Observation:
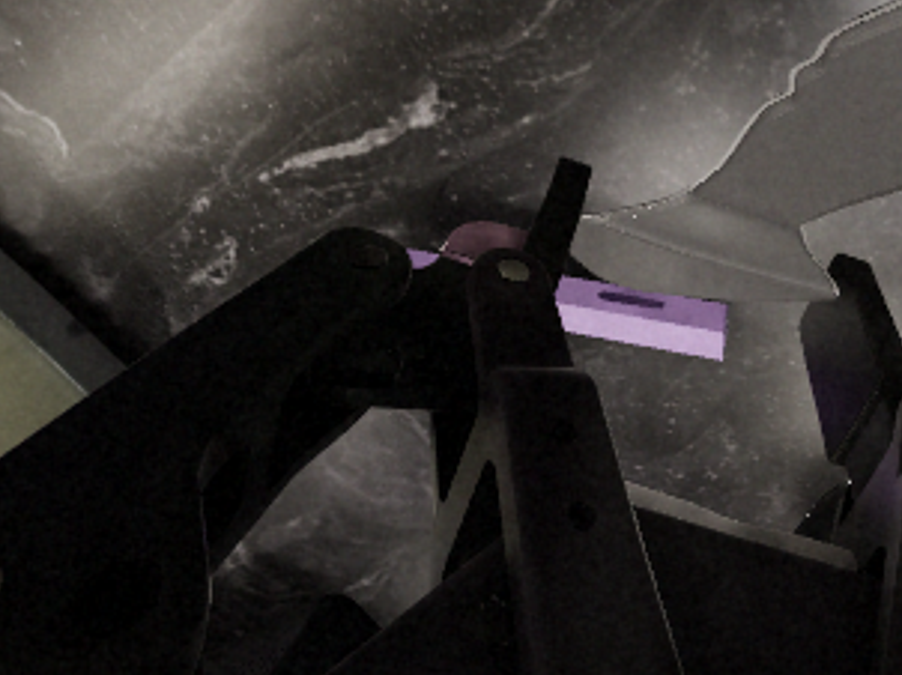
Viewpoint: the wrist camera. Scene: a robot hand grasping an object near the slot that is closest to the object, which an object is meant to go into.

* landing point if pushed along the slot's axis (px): (622, 288)

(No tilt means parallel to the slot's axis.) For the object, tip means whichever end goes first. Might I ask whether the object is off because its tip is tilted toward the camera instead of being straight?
No
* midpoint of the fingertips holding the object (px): (698, 239)
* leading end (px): (622, 285)
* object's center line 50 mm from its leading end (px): (652, 264)
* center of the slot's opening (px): (631, 300)

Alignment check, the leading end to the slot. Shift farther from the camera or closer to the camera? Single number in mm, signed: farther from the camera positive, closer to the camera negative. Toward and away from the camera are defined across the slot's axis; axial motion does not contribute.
-4.9

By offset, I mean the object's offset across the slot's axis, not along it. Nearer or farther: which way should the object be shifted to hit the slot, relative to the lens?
Nearer
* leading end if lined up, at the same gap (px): (630, 296)

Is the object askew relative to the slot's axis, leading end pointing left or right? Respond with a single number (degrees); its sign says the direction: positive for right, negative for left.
-11.3

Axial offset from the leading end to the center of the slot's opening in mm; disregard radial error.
Can't tell exactly at this size: roughly 0 to 25 mm. A closer look would help.
